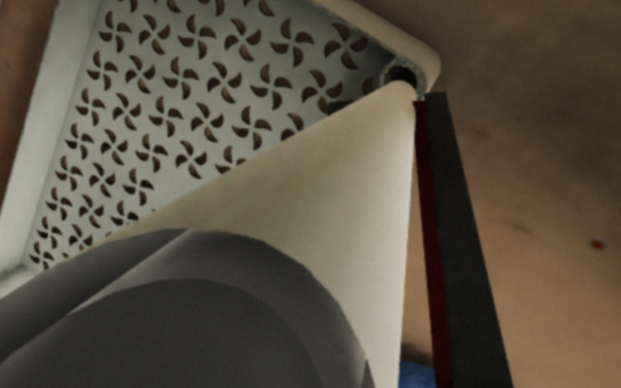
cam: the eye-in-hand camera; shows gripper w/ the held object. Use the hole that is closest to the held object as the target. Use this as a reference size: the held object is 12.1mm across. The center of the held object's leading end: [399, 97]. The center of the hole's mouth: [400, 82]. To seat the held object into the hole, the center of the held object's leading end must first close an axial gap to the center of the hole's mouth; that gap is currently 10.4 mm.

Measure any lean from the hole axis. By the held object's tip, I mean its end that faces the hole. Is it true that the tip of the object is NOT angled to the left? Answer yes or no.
no
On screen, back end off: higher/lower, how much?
Higher, 15°
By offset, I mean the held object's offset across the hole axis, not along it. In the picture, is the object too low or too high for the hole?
It's too low in the picture.
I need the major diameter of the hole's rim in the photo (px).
34 px
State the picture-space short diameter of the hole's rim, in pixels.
31 px
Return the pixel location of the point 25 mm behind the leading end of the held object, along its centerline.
[396, 102]
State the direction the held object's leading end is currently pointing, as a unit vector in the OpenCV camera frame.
[0.17, 0.02, 0.98]
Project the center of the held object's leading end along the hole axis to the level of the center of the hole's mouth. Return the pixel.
[407, 89]
